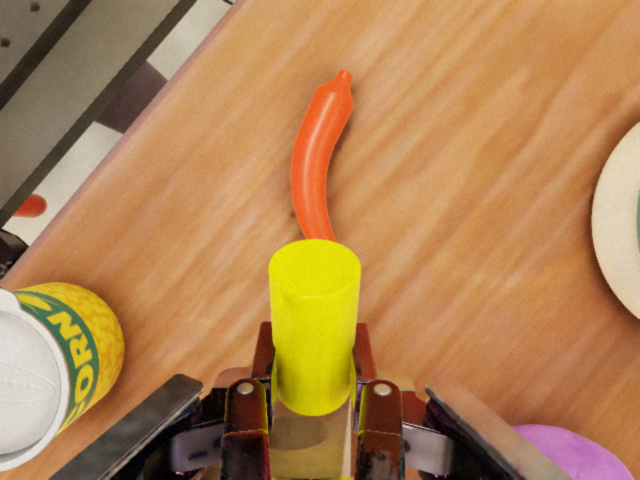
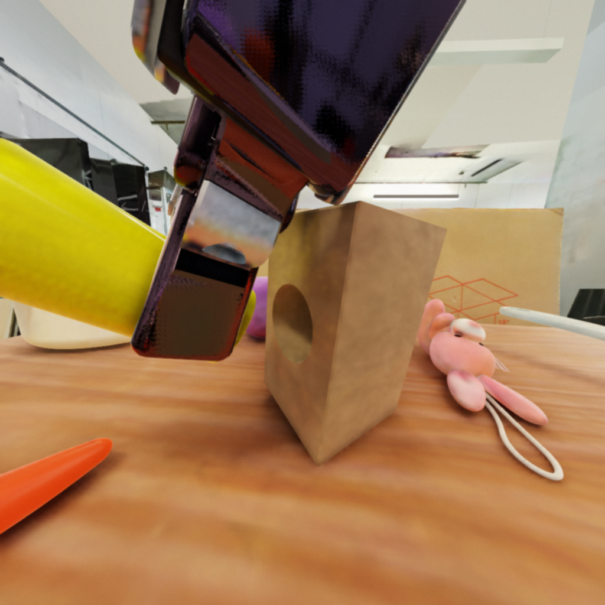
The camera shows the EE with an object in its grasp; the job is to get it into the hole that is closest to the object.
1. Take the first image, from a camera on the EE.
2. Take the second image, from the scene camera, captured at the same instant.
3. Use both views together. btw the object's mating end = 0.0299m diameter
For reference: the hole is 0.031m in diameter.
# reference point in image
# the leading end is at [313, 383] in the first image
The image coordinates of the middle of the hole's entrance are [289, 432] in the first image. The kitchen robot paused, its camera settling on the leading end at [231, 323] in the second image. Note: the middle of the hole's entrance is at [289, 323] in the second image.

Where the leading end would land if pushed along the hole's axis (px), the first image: [313, 432]
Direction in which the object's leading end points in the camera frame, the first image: [-0.02, 0.81, 0.59]
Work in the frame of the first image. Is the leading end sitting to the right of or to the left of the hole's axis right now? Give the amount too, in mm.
Right, 9.2 mm
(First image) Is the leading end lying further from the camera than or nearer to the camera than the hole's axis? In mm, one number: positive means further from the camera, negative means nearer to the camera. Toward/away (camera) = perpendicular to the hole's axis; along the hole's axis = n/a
-0.5
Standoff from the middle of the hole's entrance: 19.5 mm
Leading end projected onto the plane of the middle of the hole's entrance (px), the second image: [278, 317]
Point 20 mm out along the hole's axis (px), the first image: [289, 381]
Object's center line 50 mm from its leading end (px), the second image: [37, 231]
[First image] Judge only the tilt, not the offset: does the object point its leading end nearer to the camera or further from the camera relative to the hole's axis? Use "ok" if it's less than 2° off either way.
Further
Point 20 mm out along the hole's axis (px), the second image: [237, 331]
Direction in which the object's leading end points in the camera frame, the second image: [0.68, 0.48, 0.56]
